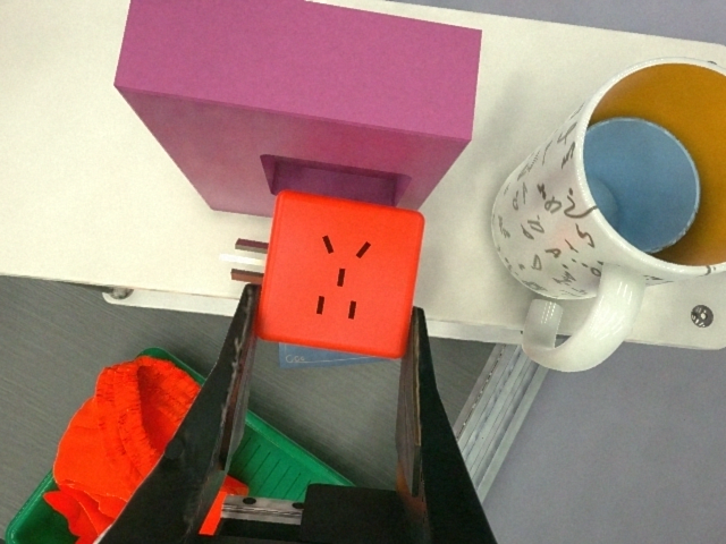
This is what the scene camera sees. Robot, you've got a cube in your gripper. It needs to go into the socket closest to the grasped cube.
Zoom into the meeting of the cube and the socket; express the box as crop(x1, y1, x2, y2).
crop(190, 20, 580, 410)
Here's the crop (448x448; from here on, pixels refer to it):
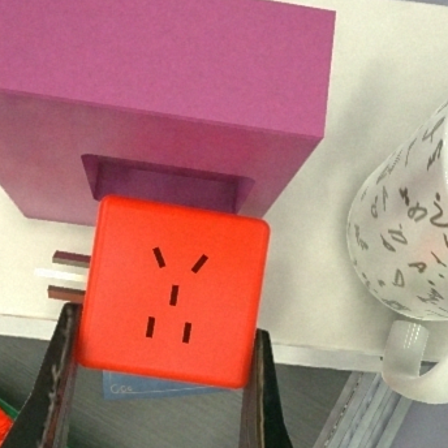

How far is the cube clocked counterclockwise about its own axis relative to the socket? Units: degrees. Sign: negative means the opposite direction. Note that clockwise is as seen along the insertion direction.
0

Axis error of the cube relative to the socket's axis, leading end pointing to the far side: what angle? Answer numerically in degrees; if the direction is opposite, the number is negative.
-7

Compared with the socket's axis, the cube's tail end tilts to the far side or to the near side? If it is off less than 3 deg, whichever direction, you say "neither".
far side

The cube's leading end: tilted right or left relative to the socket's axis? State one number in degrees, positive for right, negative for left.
1
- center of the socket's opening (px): x=166, y=191
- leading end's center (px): x=184, y=215
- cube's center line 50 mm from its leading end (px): x=165, y=342
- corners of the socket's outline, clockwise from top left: x=79, y=152, x=258, y=178, x=233, y=221, x=94, y=201
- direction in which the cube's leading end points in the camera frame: [0.15, -0.99, 0.02]
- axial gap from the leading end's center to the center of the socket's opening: 8.6 mm
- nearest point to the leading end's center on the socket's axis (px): x=163, y=212
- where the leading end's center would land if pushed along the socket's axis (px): x=187, y=194
